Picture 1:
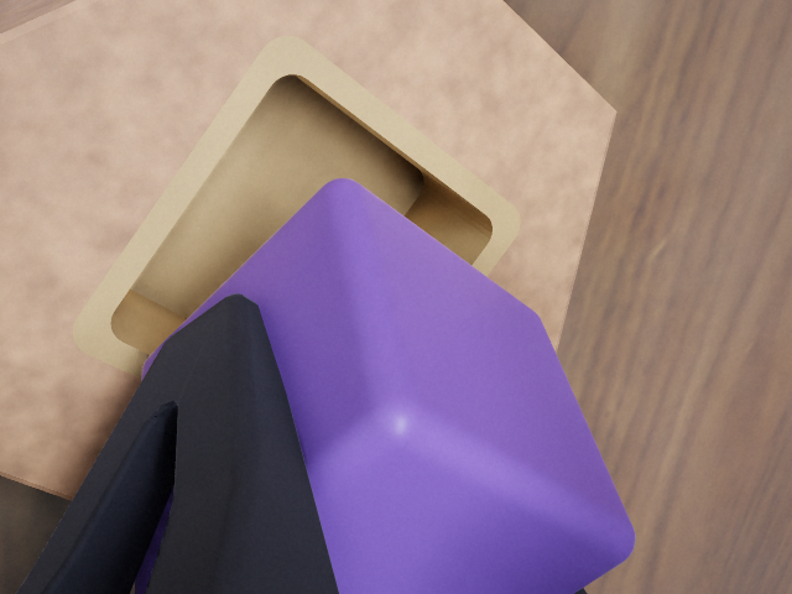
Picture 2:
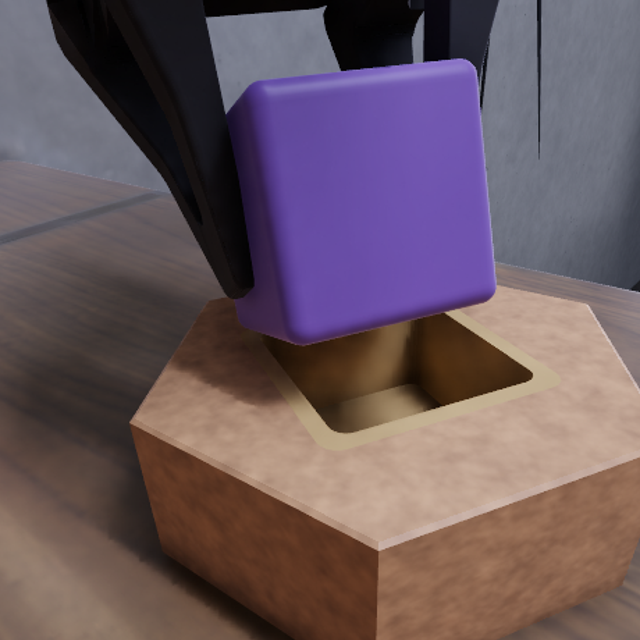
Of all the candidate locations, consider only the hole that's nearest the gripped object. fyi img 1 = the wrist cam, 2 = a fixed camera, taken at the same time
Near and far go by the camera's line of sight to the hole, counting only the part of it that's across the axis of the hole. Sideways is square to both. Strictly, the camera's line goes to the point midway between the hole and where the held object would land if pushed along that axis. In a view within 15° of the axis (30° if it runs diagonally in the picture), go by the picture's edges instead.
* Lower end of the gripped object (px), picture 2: (356, 317)
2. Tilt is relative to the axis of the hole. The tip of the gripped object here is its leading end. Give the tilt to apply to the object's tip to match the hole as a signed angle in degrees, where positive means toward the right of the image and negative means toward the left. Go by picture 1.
-19°
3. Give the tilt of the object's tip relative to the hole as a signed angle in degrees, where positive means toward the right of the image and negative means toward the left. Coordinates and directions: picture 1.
+19°
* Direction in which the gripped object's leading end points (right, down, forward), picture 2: [0.18, 0.95, 0.26]
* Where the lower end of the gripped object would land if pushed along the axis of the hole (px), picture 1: (325, 311)
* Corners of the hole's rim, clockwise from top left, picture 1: (286, 63), (500, 226), (338, 445), (100, 331)
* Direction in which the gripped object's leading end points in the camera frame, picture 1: [-0.18, -0.65, 0.74]
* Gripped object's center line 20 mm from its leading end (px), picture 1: (367, 443)
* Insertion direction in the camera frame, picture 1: [-0.40, -0.40, 0.82]
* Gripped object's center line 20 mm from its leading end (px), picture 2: (341, 218)
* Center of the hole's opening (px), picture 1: (315, 274)
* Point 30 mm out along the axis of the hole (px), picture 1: (398, 371)
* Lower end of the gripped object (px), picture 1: (345, 335)
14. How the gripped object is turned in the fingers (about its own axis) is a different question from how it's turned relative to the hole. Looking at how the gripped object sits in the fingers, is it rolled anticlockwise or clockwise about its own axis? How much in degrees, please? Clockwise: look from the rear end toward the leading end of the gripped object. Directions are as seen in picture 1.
1° anticlockwise
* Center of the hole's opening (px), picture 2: (386, 354)
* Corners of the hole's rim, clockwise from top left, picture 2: (256, 334), (420, 296), (541, 377), (336, 437)
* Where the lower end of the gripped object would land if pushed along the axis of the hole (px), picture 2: (356, 351)
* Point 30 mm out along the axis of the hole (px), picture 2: (390, 211)
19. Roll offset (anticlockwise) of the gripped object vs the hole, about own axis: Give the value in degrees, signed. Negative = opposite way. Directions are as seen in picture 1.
-1
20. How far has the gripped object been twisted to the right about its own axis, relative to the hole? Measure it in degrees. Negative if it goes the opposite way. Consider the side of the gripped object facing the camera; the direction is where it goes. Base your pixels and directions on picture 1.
1
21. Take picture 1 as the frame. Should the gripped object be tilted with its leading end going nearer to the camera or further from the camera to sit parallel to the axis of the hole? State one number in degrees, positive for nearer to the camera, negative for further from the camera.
-6
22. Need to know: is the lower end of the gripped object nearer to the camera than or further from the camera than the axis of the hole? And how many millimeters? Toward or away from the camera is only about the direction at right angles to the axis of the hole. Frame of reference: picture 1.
5.9 mm further
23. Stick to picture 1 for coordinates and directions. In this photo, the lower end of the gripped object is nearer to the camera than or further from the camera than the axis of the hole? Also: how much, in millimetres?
5.9 mm further
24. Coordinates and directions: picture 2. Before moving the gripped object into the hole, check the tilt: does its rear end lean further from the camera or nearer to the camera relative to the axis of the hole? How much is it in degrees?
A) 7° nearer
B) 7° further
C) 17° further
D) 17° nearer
C
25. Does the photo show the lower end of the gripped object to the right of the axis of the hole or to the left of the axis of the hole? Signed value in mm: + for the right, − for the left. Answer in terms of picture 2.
-6.3
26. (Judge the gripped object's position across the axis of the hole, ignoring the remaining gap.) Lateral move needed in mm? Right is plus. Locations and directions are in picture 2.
6.3 mm
